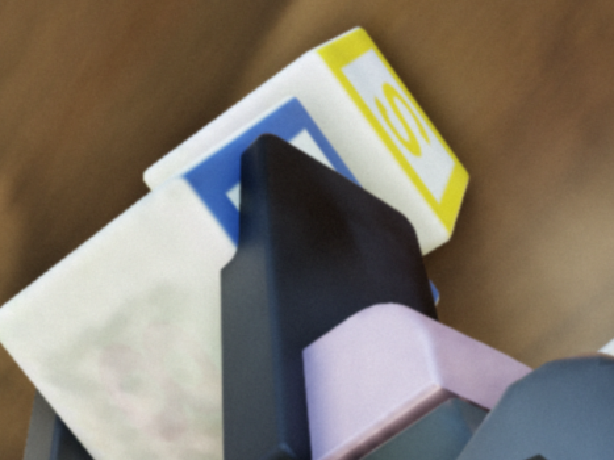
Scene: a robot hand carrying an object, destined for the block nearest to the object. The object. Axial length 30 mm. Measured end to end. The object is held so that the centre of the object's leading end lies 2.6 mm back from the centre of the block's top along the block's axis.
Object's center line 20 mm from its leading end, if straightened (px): (228, 315)
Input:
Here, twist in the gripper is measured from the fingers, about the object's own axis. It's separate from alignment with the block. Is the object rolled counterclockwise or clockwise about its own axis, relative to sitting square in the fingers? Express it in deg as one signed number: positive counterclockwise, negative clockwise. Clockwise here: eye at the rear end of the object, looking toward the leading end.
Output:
-8
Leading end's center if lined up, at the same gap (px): (284, 212)
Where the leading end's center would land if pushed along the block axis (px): (284, 247)
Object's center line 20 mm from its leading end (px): (213, 329)
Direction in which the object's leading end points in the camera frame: [0.32, -0.36, 0.88]
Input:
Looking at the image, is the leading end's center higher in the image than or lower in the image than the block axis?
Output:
Lower
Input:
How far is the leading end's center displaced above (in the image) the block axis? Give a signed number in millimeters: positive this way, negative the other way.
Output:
-5
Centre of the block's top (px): (290, 206)
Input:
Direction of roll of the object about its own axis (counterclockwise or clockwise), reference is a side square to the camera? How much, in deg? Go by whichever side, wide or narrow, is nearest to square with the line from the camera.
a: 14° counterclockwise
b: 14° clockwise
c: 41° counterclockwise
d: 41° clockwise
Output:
b
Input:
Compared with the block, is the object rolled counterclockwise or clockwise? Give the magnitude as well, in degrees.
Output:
1° clockwise
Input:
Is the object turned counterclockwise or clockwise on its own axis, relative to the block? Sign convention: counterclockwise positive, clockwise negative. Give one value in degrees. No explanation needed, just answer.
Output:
-1
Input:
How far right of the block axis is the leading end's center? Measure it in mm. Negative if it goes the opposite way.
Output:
-1
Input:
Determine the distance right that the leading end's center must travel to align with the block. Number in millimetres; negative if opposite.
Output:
+1
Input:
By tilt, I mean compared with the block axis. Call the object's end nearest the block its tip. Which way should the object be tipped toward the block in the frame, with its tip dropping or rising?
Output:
dropping
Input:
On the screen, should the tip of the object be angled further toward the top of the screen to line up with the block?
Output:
No
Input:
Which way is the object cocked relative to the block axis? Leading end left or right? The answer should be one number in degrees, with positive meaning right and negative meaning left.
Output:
+5
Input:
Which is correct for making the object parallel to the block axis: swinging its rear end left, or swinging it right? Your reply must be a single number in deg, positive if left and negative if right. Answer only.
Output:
-5
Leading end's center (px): (279, 254)
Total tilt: 7°
